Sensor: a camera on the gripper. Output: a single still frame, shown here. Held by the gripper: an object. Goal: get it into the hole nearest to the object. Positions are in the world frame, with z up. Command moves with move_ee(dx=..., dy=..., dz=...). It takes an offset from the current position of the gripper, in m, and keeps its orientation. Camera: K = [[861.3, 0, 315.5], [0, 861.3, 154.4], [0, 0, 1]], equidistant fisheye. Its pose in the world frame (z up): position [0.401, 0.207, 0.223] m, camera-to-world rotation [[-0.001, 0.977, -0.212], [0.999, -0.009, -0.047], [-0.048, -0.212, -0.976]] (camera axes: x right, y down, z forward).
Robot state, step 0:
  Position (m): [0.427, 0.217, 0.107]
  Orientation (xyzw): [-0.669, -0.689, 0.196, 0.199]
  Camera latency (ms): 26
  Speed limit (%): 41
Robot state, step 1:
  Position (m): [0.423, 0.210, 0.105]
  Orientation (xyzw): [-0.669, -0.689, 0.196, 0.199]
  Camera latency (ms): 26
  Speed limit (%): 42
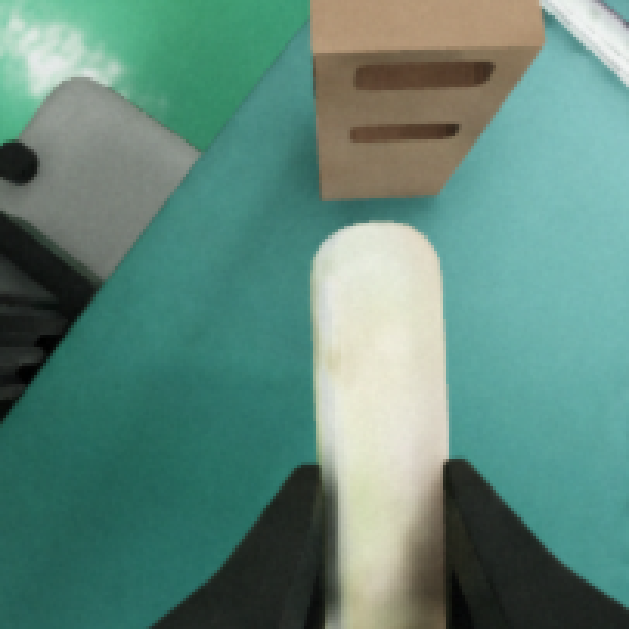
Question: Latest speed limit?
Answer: 42%
